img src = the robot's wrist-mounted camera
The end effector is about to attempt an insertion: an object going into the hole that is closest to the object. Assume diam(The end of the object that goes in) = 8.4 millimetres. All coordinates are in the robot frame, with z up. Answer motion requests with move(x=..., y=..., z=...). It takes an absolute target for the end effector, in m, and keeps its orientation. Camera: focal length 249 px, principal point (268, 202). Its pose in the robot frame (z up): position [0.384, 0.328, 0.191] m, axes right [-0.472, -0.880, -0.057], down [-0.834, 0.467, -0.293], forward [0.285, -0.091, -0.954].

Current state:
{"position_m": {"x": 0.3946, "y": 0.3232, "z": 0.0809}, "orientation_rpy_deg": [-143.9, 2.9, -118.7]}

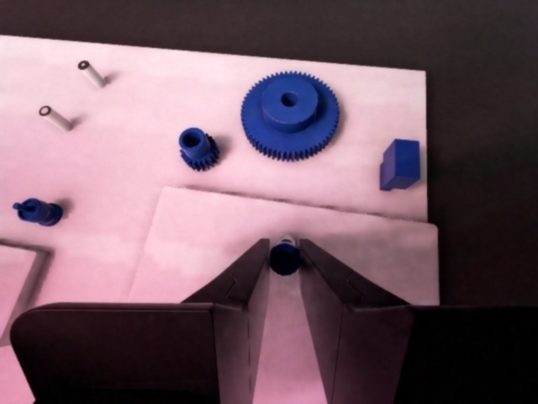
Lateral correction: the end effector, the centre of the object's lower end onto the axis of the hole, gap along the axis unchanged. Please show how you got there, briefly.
Now at {"x": 0.3946, "y": 0.3232, "z": 0.0809}
Move by {"x": 0.0020, "y": -0.0016, "z": 0.0000}
x: 0.3946 + 0.0020 = 0.3966
y: 0.3232 - 0.0016 = 0.3216
z: 0.0809 + 0.0000 = 0.0809
Answer: move(x=0.3966, y=0.3216, z=0.0809)
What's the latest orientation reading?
[-143.9, 2.9, -118.7]
